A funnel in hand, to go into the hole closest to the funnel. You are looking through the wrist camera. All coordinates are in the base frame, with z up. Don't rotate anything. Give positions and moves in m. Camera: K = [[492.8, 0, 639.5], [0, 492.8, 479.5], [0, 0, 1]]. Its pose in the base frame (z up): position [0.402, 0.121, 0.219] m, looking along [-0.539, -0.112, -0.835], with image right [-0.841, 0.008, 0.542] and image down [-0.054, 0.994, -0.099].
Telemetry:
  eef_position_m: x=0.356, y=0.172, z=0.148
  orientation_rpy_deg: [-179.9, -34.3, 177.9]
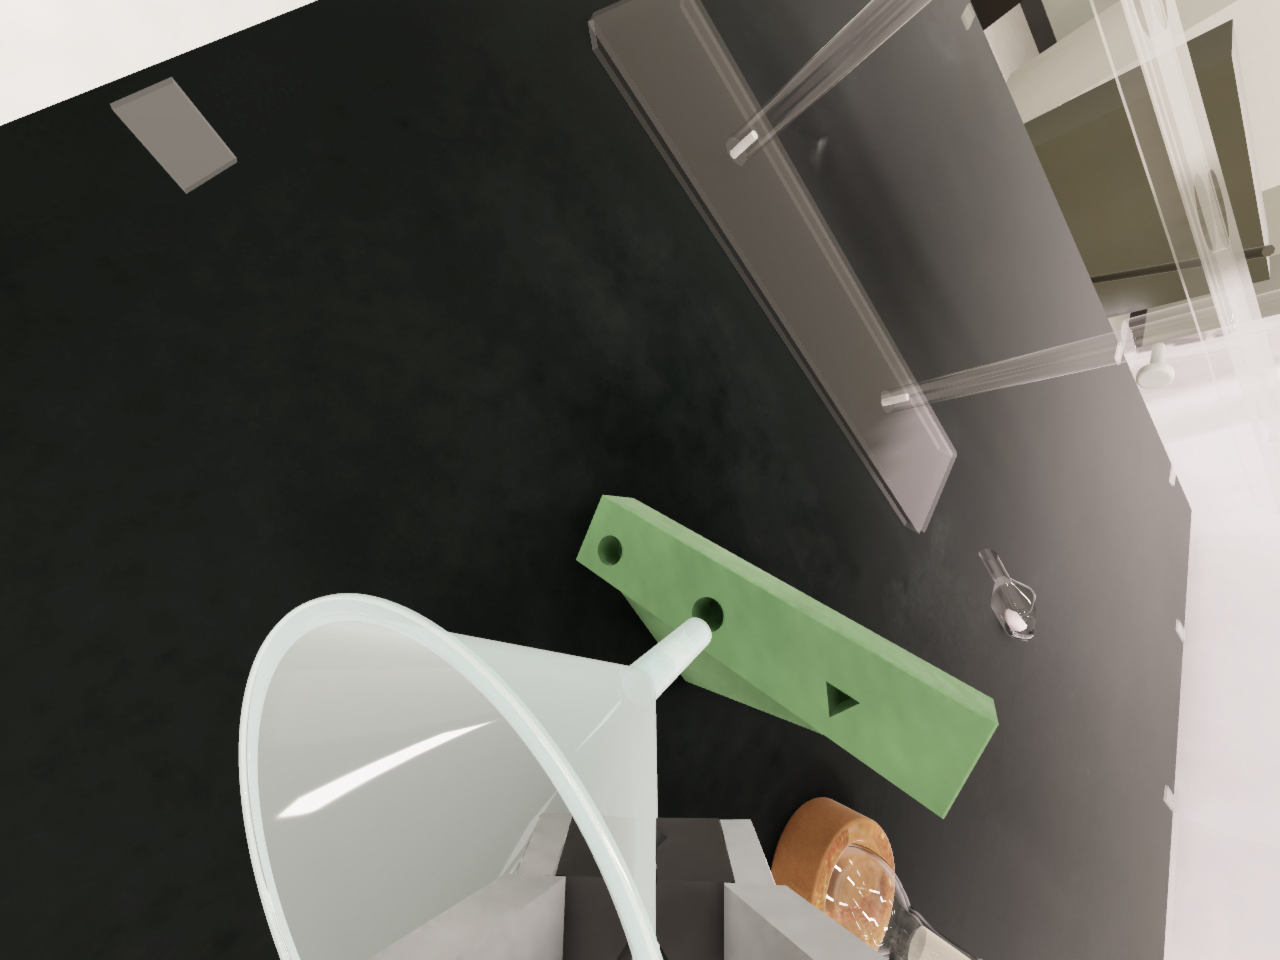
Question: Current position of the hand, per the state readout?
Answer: x=0.356, y=0.172, z=0.148

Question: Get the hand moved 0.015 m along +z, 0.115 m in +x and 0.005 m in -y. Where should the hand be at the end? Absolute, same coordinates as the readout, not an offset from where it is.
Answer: x=0.471, y=0.167, z=0.163

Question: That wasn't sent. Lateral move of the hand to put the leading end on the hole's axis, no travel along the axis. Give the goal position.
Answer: x=0.357, y=0.168, z=0.146
